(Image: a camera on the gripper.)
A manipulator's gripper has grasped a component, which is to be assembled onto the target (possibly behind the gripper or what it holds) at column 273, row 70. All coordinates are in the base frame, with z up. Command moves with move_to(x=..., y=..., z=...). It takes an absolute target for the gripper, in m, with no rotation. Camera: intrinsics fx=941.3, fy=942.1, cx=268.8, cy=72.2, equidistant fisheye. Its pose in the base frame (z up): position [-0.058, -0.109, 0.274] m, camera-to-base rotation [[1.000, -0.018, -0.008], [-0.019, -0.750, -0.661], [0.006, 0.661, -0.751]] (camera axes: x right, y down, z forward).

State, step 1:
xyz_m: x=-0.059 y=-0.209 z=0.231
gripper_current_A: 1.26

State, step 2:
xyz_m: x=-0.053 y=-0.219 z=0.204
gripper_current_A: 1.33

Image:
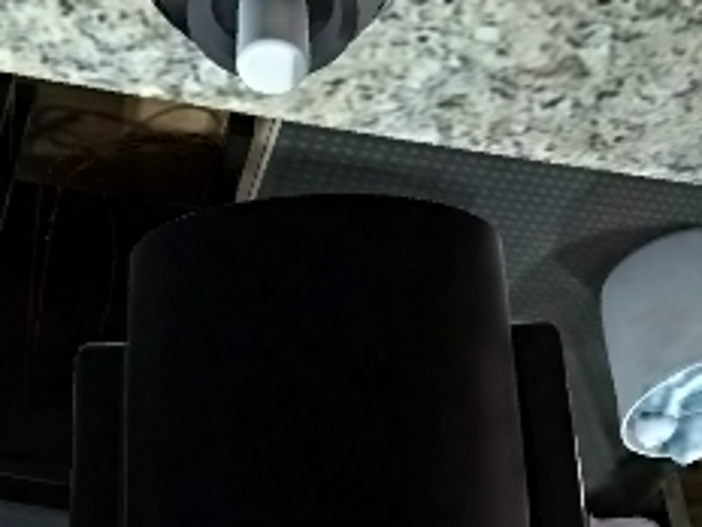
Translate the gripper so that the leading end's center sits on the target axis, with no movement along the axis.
move_to(x=-0.058, y=-0.215, z=0.204)

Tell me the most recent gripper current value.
1.33 A

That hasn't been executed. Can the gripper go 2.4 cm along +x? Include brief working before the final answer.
Now at x=-0.053 y=-0.219 z=0.204
Move by x=0.024 y=0.000 z=0.000
x: -0.053 + 0.024 = -0.029
y: -0.219 + 0.000 = -0.219
z: 0.204 + 0.000 = 0.204
Answer: move_to(x=-0.029, y=-0.219, z=0.204)

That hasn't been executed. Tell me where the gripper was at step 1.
x=-0.059 y=-0.209 z=0.231
